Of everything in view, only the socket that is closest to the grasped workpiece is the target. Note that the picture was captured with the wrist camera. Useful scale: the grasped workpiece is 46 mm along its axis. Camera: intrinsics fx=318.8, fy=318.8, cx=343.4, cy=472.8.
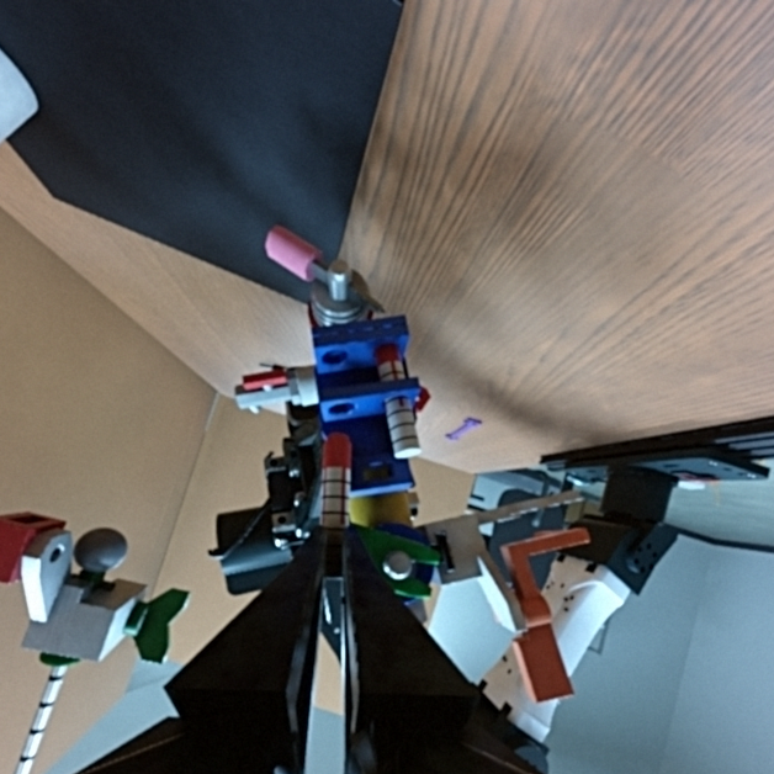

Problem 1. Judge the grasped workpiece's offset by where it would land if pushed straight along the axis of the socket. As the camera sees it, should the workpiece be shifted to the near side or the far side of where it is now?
the far side

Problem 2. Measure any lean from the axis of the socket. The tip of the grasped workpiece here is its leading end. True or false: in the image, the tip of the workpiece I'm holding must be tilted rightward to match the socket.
False

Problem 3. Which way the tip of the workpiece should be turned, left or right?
It should be turned to the left.

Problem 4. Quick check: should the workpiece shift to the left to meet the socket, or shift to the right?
It should shift to the right.
